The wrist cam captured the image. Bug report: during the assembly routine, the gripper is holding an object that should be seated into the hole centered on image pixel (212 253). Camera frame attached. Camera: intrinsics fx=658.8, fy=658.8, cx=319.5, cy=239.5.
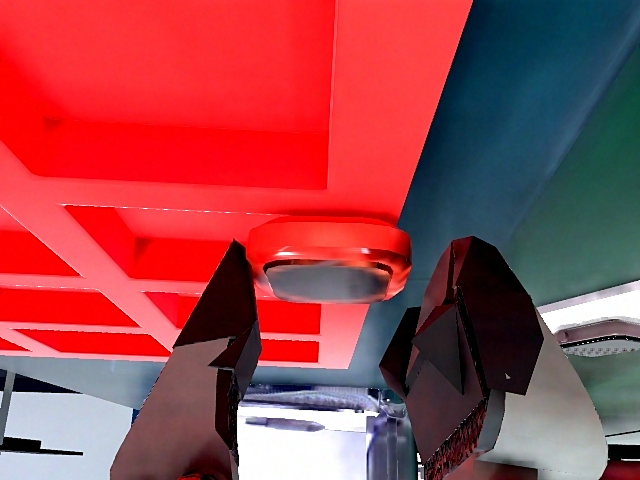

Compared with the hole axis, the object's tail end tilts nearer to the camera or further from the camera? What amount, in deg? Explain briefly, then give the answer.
If it were straight, the object would be seen about 71° from end-on
It's seen about 72° from end-on
Its tail end leans 72 - 71 = 1° further from the camera, so its leading end points nearer to the camera
=> 1 deg further
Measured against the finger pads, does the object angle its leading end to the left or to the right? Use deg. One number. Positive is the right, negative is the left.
0
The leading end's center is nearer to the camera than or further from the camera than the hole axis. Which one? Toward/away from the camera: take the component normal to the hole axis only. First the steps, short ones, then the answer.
Leading end at (329, 243), hole at (212, 253)
Gap along the axis ≈ 1.1 mm
Pushed straight in, it lands at (330, 238)
Its miss has a component of 22.3 px nearer to the camera
Scale that way ≈ 1.44 px/mm
Offset = 22.3 / 1.44 = 15.5 mm
=> nearer
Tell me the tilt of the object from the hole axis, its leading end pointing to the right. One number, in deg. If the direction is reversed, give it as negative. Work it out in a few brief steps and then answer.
Leading end at (329, 243)
10 mm back along its center line: (328, 289)
If it were straight, that would be at (328, 288)
The difference has a component of 0.1 px to the right
At about 4.79 px/mm, that's 0.1 / 4.79 = 0.0 mm
Its tail end leans asin(0.0 / 10) = 0° that way
=> 0
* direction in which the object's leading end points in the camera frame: [0.03, -0.95, 0.31]
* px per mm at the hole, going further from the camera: 1.4
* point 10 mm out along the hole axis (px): (209, 295)
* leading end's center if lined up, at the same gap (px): (212, 258)
